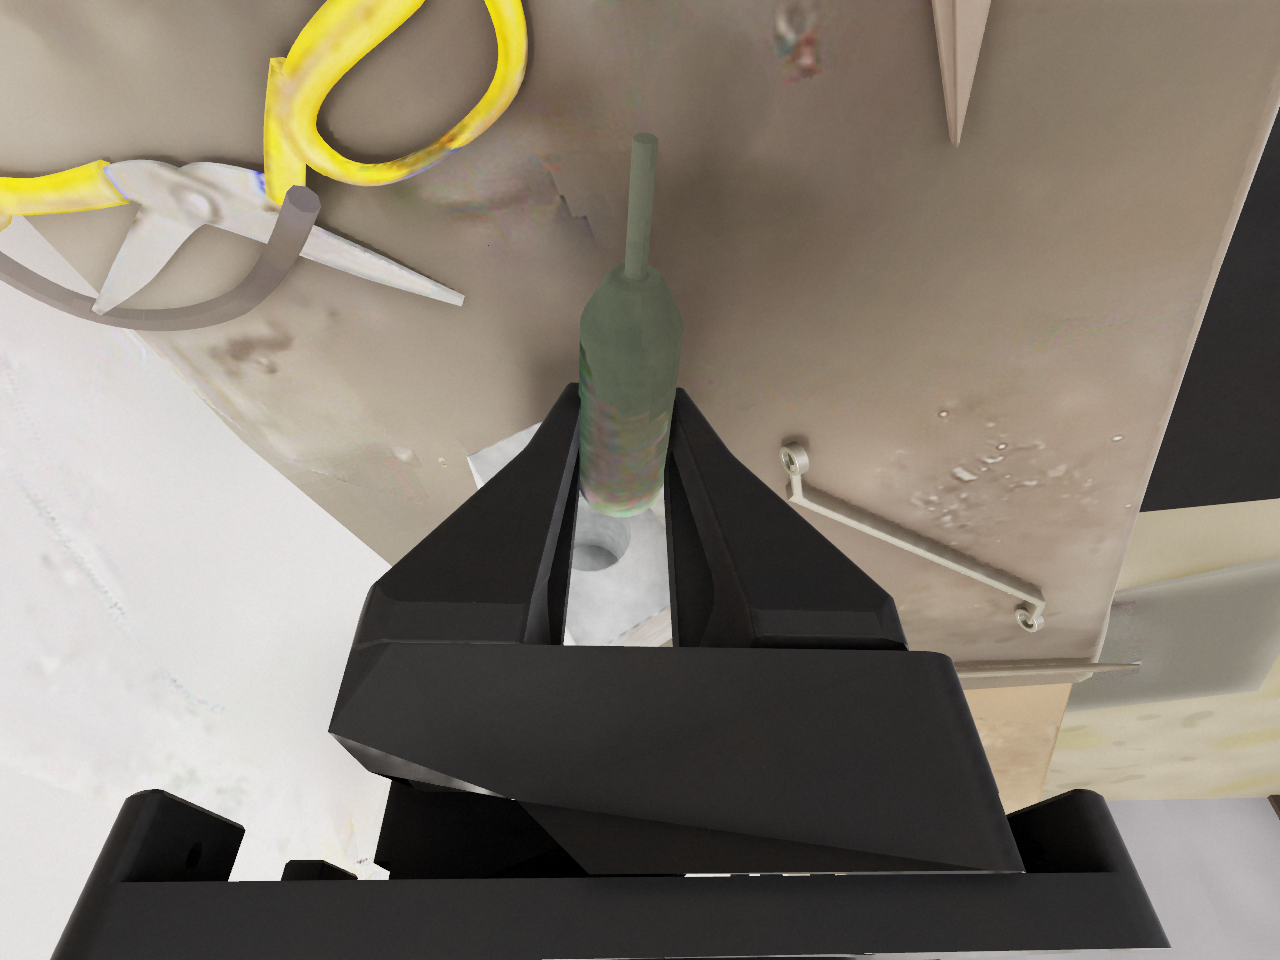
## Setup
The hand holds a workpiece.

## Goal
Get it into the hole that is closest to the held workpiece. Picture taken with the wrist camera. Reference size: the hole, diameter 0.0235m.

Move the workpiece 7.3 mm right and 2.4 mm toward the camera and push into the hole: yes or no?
No. That move goes the wrong way. Tilt the workpiece's back end 12.6° toward the camera, pivoting on its leading end. Move the workpiece 7.3 mm left and 2.4 mm toward the camera. Then slide it straight in.
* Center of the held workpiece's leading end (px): [620, 486]
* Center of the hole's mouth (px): [590, 532]
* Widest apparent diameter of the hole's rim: 82 px
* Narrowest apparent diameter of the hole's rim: 76 px
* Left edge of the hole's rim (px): [548, 530]
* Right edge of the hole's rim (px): [631, 534]
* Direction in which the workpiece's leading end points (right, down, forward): [-0.07, 0.65, 0.76]
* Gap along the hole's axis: 25.4 mm
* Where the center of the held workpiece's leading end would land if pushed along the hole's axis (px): [615, 526]
